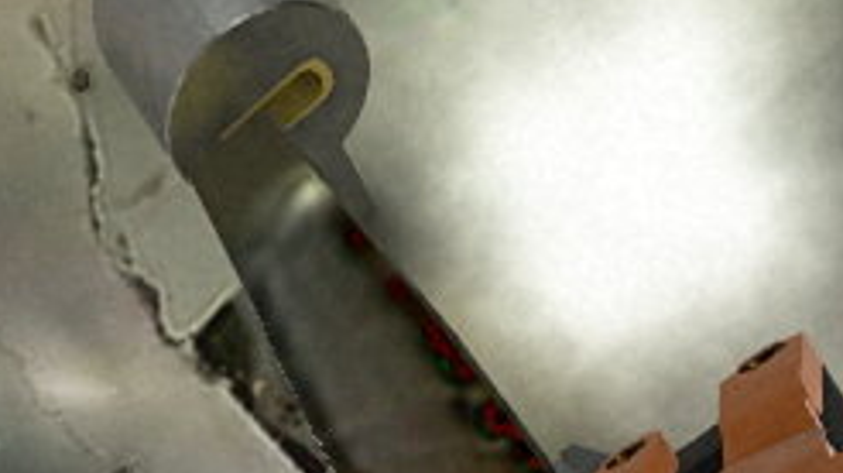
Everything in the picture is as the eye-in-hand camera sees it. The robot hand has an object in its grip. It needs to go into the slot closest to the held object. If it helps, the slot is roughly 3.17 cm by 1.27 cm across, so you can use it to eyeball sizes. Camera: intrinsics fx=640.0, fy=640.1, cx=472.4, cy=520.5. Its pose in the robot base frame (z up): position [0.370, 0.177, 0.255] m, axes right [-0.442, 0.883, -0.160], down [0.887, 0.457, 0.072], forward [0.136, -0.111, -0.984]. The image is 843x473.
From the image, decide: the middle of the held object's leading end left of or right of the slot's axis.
Left

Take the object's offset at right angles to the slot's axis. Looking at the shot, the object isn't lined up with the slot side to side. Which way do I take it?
Right

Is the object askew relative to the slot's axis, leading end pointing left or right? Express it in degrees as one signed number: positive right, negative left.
1

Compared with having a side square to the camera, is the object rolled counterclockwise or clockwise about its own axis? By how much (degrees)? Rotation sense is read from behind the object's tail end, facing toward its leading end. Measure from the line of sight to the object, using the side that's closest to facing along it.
10 degrees counterclockwise

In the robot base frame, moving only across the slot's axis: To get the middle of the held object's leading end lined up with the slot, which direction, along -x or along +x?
-x

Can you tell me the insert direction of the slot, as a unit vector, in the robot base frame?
[-0.49, -0.87, 0.00]

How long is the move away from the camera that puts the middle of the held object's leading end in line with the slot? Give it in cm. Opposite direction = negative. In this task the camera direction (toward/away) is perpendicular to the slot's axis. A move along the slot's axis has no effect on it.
1.5

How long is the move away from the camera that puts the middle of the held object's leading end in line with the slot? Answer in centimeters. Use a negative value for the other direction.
1.5

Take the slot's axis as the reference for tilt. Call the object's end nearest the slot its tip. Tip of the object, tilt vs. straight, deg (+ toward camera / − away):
-6°

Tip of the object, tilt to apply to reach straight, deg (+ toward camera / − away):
6°

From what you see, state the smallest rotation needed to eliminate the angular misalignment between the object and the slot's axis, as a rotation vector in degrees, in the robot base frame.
[-5, 3, 0]

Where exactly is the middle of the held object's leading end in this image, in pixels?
[234, 150]

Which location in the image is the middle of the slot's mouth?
[275, 115]

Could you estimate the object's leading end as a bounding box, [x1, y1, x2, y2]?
[187, 107, 280, 191]

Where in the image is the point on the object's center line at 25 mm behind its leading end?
[282, 226]

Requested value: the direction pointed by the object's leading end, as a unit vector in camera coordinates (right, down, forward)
[-0.54, -0.83, 0.13]

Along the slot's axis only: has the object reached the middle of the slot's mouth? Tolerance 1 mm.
No

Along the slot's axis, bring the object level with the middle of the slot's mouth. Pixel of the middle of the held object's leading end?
[209, 112]

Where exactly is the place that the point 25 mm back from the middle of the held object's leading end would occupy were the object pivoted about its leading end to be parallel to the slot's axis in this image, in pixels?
[287, 230]

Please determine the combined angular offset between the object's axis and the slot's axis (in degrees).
6
